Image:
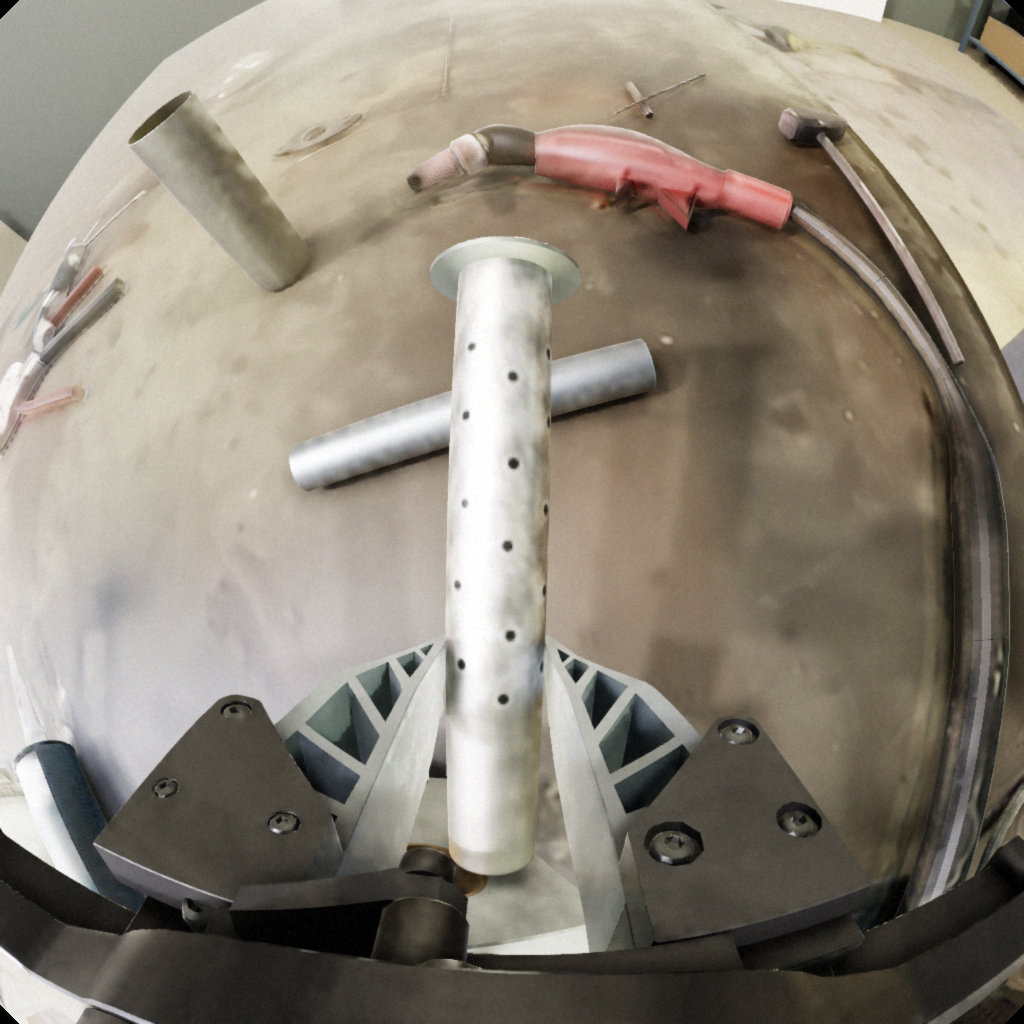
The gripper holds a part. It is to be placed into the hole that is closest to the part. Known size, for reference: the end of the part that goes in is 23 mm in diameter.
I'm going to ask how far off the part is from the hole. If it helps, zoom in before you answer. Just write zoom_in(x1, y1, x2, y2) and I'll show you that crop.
zoom_in(310, 580, 680, 950)
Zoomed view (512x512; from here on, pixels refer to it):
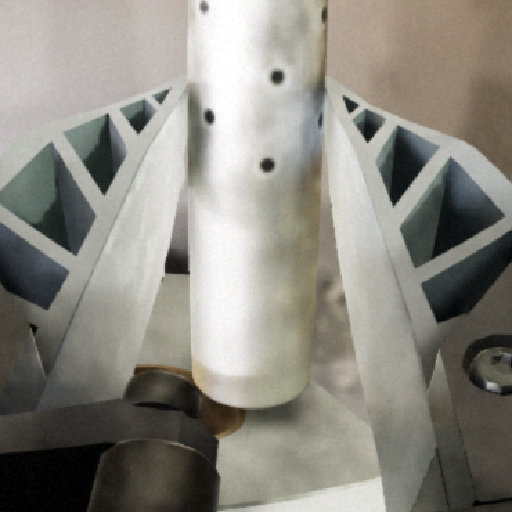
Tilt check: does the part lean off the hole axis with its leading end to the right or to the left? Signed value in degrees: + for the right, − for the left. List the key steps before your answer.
Leading end at (251, 373)
50 mm back along its center line: (255, 145)
If it were straight, that would be at (310, 139)
The difference has a component of 53.2 px to the left
At about 5.63 px/mm, that's 53.2 / 5.63 = 9.4 mm
Its tail end leans asin(9.4 / 50) = 11° that way, so its leading end points to the right
So: 11
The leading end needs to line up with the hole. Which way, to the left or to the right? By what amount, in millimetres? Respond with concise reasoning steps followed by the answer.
Leading end at (251, 373), hole at (171, 399)
Gap along the axis ≈ 5.1 mm
Pushed straight in, it lands at (246, 394)
Its miss has a component of 70.7 px to the right
Scale that way ≈ 5.27 px/mm
Offset = 70.7 / 5.27 = 13.4 mm
So: left, 13.4 mm
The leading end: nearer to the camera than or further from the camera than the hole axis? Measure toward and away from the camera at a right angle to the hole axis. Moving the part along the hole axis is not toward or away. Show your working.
Leading end at (251, 373), hole at (171, 399)
Gap along the axis ≈ 5.1 mm
Pushed straight in, it lands at (246, 394)
Its miss has a component of 22.8 px further from the camera
Scale that way ≈ 2.41 px/mm
Offset = 22.8 / 2.41 = 9.5 mm
So: further
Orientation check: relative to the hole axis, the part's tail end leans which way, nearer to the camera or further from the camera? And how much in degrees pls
nearer, 12°
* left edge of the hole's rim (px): (105, 381)
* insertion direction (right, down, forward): [-0.22, 0.95, -0.20]
